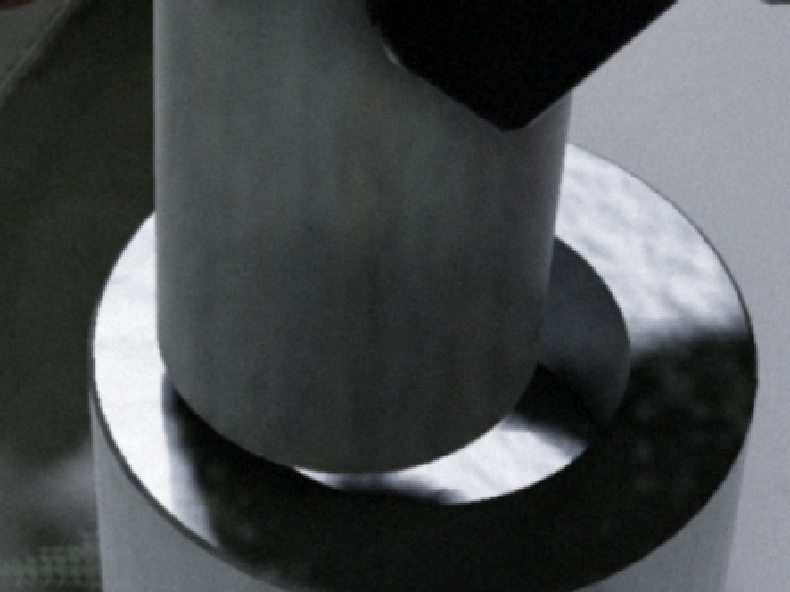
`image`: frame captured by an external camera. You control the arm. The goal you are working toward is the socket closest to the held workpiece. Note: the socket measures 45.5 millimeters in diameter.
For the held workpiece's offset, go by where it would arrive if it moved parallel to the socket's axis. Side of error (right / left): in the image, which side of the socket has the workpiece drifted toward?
Left
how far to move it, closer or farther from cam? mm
farther, 2.6 mm
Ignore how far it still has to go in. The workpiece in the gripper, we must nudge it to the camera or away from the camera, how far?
Away from the camera, 2.6 mm.
